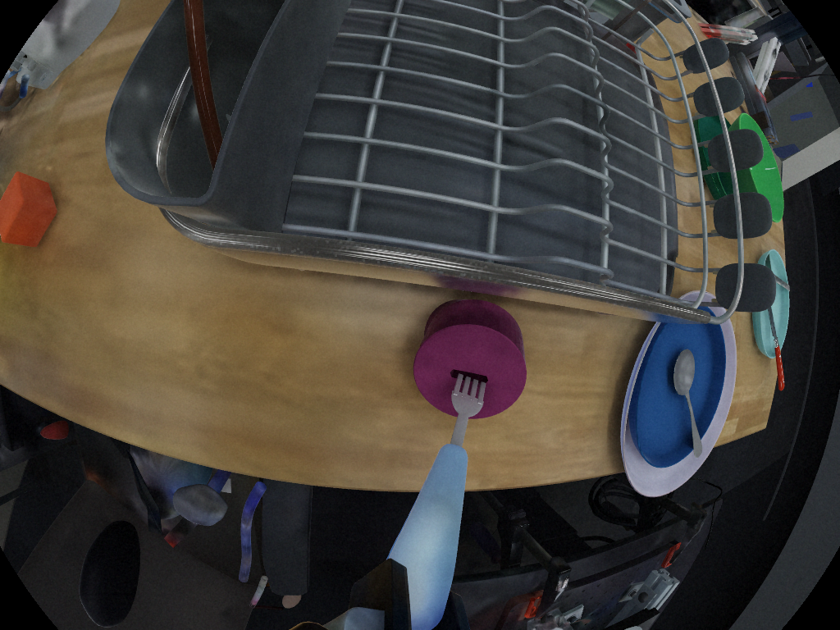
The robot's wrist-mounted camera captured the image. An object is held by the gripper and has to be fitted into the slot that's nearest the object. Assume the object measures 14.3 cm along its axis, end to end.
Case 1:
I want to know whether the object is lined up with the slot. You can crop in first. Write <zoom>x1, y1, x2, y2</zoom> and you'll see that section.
<zoom>430, 350, 550, 470</zoom>
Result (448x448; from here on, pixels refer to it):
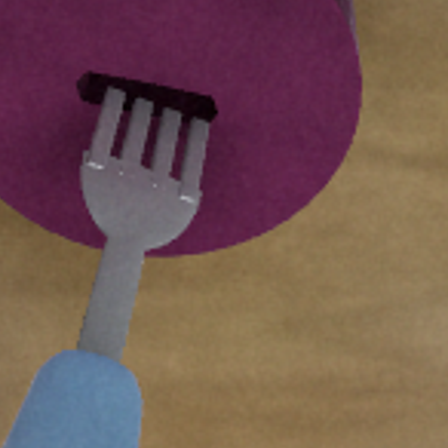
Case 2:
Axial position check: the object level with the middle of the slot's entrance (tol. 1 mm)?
yes
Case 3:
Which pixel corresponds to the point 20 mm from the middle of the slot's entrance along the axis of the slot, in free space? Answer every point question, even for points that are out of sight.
(133, 174)
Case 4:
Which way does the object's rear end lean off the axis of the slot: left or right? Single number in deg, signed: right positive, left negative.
-2
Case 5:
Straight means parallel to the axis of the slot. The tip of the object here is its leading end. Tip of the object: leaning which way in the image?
Right
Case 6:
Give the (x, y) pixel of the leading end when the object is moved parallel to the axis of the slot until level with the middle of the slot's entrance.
(158, 103)
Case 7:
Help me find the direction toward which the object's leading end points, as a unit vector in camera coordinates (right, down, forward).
[0.26, -0.44, 0.86]
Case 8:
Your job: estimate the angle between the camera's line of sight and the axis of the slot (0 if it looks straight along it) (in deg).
35
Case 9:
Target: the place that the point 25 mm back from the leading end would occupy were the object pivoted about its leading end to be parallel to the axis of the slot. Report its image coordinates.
(143, 204)
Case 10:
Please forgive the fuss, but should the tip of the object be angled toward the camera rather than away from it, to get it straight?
No
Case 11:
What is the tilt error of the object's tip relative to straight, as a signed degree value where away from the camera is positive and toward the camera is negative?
-3°
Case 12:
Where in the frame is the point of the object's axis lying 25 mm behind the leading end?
(135, 210)
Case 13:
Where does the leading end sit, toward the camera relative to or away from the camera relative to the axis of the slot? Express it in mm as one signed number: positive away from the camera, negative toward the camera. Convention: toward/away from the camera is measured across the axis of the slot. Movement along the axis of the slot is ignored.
0.5
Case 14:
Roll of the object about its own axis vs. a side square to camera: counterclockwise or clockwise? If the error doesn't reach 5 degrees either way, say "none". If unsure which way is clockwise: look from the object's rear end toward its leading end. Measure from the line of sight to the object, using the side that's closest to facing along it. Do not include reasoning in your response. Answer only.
clockwise
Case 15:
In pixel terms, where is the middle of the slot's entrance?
(146, 98)
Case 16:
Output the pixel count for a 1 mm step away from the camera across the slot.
5.1
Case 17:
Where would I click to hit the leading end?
(158, 106)
